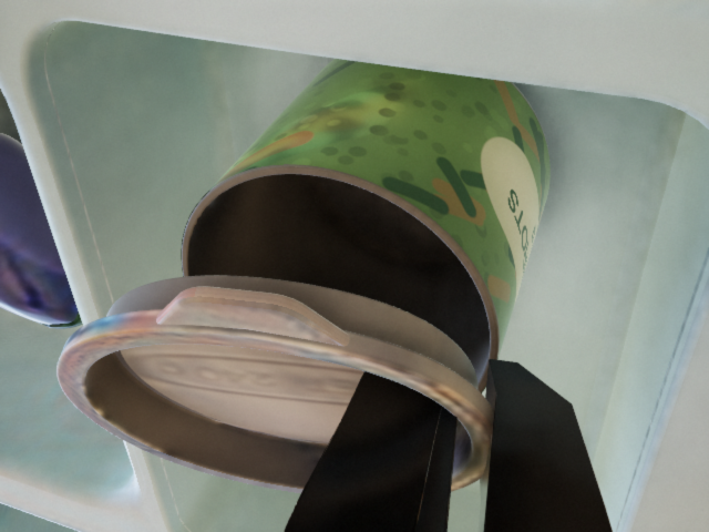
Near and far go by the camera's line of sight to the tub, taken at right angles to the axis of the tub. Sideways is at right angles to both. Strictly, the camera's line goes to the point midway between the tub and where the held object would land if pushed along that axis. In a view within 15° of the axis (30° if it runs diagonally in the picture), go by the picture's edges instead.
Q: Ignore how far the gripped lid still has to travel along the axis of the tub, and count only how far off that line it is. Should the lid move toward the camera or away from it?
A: away

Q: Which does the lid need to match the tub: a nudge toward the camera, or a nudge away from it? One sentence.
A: It needs a nudge away from the camera.

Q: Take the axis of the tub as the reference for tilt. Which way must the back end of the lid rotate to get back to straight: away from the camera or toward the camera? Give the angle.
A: Toward the camera, 12°

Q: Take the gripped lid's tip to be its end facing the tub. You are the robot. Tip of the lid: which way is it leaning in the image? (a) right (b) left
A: b
